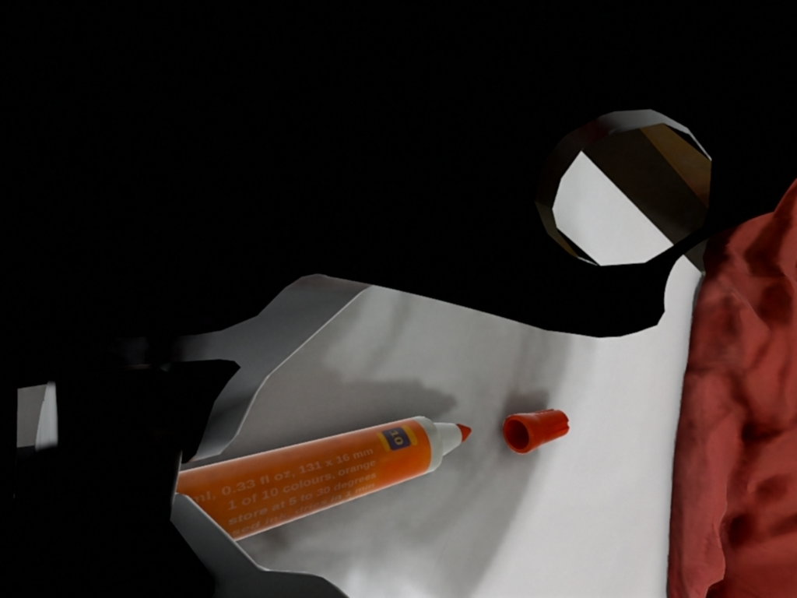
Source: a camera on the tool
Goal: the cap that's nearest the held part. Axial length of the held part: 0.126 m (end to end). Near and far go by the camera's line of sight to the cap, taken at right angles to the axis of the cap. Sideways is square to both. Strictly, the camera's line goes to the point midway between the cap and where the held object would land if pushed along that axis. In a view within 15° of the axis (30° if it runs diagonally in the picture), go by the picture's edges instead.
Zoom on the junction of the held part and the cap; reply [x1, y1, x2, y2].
[380, 350, 550, 520]
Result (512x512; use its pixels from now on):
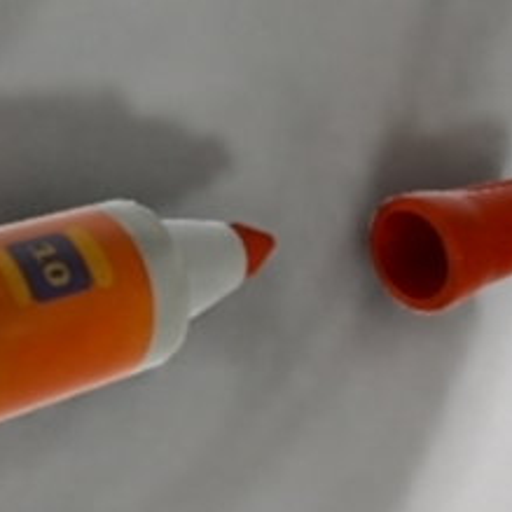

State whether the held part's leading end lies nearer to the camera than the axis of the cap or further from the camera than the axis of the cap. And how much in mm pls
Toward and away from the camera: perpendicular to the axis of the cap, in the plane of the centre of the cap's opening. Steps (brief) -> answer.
Leading end at (272, 240), cap at (411, 254)
Gap along the axis ≈ 27.8 mm
Pushed straight in, it lands at (426, 200)
Its miss has a component of 32.4 px nearer to the camera
Scale that way ≈ 5.97 px/mm
Offset = 32.4 / 5.97 = 5.4 mm
Answer: 5.4 mm nearer

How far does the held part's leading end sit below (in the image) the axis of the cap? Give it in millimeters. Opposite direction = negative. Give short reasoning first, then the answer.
Leading end at (272, 240), cap at (411, 254)
Gap along the axis ≈ 27.8 mm
Pushed straight in, it lands at (426, 200)
Its miss has a component of 48.6 px toward the top of the picture
Scale that way ≈ 8.33 px/mm
Offset = 48.6 / 8.33 = 5.8 mm
Answer: -5.8

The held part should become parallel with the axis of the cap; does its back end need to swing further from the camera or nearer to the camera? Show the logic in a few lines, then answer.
Leading end at (272, 240)
30 mm back along its center line: (74, 298)
If it were straight, that would be at (60, 296)
The difference has a component of 12.5 px nearer to the camera
At about 5.55 px/mm, that's 12.5 / 5.55 = 2.3 mm
Its back end leans asin(2.3 / 30) = 4° that way, so its leading end points further from the camera
Answer: further

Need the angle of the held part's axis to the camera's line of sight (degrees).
43
